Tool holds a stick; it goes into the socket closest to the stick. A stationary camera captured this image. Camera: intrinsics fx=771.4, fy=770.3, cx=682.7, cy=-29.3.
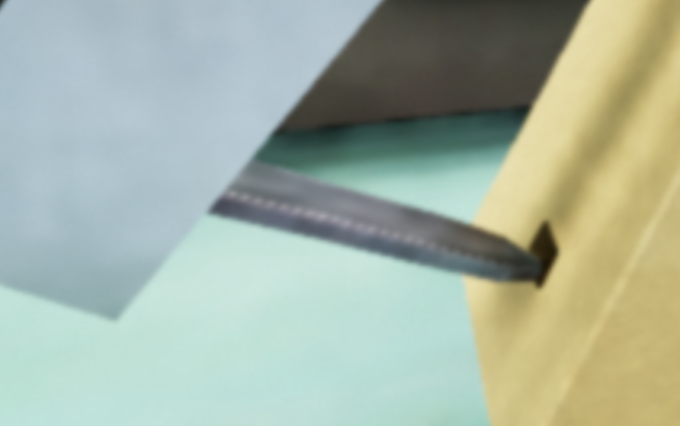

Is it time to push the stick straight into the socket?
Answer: Not yet. Roll the stick 14° counterclockwise, as seen from its rear end. Shift the stick 1.5 mm up in the image. Then guide it straight in.
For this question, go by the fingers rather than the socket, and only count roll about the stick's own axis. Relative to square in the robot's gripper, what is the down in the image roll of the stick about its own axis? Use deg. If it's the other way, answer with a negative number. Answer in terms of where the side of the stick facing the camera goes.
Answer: 7
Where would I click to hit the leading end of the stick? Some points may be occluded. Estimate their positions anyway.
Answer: [538, 270]
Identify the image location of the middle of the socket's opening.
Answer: [542, 253]
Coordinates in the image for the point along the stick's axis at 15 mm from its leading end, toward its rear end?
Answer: [385, 229]
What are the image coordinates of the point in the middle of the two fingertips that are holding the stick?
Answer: [54, 182]
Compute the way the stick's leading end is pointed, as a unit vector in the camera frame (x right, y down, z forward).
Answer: [0.80, 0.41, 0.43]
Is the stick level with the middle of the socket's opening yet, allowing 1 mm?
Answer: Yes
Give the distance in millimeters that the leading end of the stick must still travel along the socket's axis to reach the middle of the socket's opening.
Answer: 0.0 mm
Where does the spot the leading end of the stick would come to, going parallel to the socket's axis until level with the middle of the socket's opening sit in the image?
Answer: [538, 270]
